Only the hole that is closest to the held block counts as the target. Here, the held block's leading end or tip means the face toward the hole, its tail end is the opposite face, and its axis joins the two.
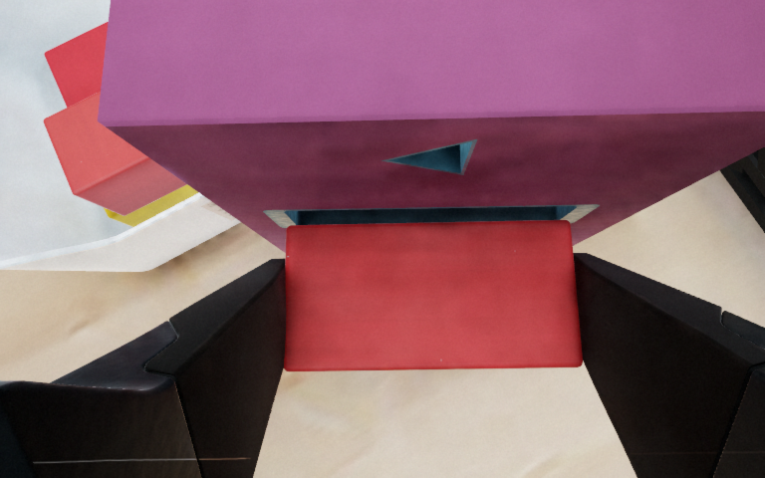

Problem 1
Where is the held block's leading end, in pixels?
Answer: (425, 228)

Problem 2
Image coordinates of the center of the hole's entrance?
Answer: (427, 217)

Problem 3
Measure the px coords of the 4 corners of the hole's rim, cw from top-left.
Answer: (282, 211), (578, 206), (555, 222), (298, 226)

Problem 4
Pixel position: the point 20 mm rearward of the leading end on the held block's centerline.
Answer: (428, 318)

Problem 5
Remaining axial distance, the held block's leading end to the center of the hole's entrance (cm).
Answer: 0.21 cm

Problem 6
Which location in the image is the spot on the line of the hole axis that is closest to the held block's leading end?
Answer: (427, 226)

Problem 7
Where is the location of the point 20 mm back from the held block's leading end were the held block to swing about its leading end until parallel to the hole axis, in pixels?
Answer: (427, 318)

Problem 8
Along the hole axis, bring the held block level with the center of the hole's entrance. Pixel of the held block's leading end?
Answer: (425, 219)

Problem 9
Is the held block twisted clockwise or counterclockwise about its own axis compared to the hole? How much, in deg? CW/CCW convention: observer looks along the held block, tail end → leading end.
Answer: clockwise, 1 deg

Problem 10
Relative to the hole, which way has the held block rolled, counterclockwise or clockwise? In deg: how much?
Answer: clockwise, 1 deg

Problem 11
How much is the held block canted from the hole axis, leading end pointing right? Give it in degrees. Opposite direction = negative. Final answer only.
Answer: 0
